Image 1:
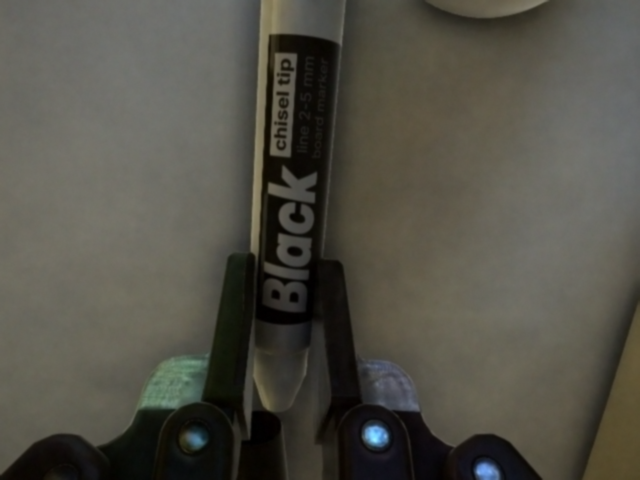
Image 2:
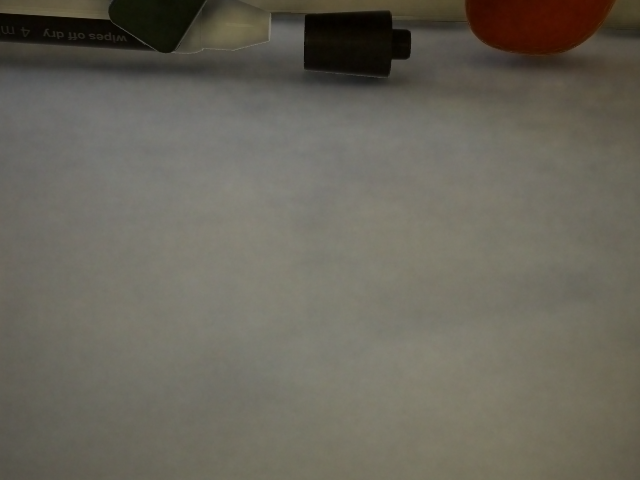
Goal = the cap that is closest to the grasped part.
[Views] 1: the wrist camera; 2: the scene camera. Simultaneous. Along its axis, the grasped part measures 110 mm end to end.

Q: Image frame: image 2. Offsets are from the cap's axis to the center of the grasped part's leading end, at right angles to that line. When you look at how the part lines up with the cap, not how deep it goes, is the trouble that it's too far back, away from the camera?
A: Yes

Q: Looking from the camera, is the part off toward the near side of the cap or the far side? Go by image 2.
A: Far side

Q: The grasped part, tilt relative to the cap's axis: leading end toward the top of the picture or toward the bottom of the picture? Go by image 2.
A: Down

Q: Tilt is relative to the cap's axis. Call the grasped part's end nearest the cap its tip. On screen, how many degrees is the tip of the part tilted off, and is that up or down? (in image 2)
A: 2°, down

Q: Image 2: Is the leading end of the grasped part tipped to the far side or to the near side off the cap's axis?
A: Near side
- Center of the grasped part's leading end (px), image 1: (277, 402)
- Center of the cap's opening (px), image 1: (255, 427)
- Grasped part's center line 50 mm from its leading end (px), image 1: (288, 225)
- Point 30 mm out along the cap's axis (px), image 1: (250, 330)
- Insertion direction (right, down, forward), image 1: [0.00, 0.97, 0.24]
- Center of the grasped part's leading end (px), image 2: (269, 27)
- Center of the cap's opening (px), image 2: (304, 42)
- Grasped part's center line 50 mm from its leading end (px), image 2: (94, 16)
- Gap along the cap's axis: 9.7 mm
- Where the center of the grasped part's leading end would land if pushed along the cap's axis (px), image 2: (304, 27)
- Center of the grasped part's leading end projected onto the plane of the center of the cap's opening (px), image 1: (278, 433)

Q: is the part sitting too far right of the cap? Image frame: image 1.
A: yes
